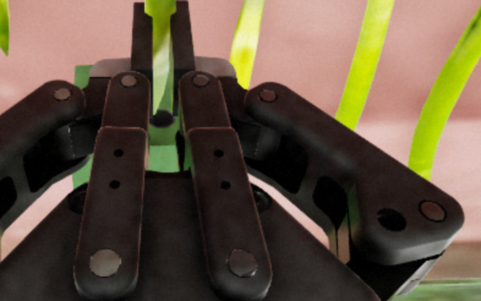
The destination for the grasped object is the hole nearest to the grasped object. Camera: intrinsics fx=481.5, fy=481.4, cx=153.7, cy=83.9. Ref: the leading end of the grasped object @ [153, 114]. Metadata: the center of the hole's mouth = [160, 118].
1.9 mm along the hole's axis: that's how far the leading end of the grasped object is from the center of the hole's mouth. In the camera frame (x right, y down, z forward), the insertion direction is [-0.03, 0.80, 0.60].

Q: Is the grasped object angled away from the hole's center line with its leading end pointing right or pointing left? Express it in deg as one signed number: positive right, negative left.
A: -1
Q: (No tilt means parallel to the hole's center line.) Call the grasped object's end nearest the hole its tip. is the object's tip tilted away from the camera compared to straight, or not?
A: yes
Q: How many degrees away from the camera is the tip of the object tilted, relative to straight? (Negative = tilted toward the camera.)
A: 13°
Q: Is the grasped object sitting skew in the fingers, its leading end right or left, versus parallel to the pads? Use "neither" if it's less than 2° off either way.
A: neither
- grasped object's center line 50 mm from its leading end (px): [158, 30]
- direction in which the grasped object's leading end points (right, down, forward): [-0.03, 0.65, 0.76]
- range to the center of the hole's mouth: 21.1 cm
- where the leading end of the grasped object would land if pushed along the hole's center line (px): [153, 117]
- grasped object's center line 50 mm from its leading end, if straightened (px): [157, 12]
